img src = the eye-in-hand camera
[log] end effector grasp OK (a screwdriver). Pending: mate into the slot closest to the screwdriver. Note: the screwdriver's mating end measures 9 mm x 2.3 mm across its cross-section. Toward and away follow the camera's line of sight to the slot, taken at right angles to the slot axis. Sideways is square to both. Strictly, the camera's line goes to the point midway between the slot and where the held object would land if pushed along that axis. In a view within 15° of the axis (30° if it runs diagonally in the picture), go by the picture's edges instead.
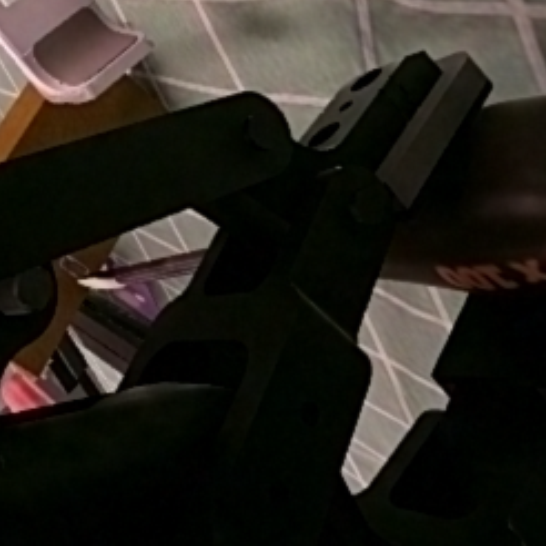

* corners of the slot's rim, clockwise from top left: [66, 254], [87, 269], [81, 280], [60, 265]
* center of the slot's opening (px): [74, 267]
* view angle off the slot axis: 35 deg
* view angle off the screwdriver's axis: 27 deg
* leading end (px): [85, 284]

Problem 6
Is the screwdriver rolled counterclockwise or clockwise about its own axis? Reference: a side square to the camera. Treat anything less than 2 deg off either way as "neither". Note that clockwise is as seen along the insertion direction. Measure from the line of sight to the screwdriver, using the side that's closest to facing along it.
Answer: clockwise

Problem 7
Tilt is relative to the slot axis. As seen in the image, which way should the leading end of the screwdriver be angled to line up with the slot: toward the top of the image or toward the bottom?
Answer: top

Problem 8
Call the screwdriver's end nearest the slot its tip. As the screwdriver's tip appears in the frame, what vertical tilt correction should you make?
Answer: Tip tilted up

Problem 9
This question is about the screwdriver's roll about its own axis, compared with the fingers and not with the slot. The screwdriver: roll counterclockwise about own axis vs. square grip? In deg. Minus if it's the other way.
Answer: 30

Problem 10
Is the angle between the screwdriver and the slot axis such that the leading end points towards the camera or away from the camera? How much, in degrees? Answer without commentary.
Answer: 15 deg away

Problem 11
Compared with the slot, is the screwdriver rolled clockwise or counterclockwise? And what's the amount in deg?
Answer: 10 deg counterclockwise

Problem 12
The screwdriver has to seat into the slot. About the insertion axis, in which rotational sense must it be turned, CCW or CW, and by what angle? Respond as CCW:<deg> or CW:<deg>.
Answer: CW:10
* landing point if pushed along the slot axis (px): [74, 276]
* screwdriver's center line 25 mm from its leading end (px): [121, 276]
